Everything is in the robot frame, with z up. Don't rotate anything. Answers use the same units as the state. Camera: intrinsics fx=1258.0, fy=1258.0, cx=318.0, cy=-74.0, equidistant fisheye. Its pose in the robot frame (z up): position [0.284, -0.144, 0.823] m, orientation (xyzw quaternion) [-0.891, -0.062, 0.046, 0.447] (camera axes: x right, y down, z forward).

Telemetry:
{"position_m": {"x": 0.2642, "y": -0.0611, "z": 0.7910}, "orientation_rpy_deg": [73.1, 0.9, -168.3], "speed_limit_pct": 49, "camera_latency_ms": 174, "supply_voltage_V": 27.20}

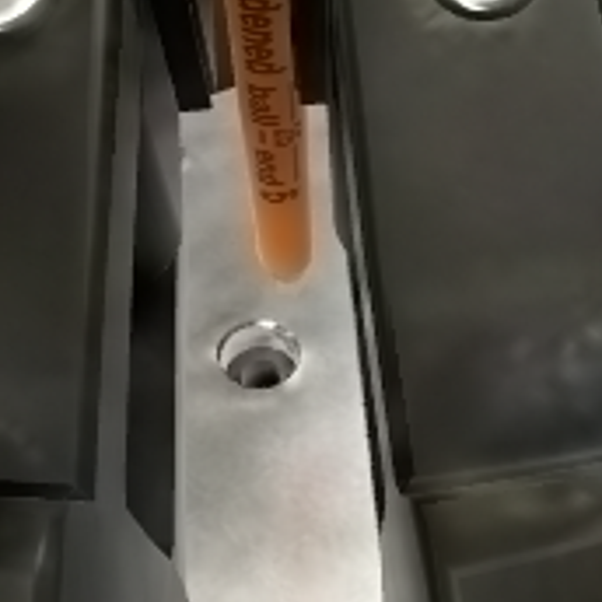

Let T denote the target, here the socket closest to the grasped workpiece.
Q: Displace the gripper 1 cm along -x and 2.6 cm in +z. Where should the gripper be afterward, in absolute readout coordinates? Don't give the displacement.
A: {"x": 0.2542, "y": -0.0611, "z": 0.8170}
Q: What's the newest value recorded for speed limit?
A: 49%
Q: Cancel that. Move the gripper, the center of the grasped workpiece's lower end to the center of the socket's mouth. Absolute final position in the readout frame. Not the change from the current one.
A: {"x": 0.2592, "y": -0.0639, "z": 0.7753}
